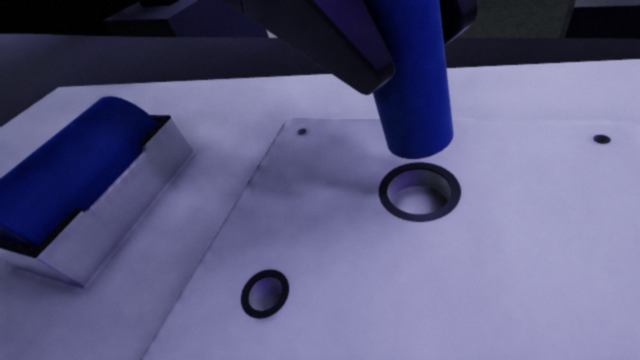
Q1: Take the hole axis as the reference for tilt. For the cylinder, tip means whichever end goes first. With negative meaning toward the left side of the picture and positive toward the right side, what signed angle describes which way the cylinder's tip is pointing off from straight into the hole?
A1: +8°

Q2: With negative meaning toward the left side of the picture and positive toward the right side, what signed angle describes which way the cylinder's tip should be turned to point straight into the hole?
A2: -8°

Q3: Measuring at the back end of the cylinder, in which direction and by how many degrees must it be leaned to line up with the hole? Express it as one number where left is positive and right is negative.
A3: -8°

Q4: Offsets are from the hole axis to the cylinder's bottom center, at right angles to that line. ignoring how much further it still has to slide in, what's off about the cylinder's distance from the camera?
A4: it's too far

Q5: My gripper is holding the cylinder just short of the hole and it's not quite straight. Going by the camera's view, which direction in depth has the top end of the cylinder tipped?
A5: Away from the camera

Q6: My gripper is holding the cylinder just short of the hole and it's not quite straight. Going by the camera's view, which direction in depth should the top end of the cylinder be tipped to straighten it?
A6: Toward the camera
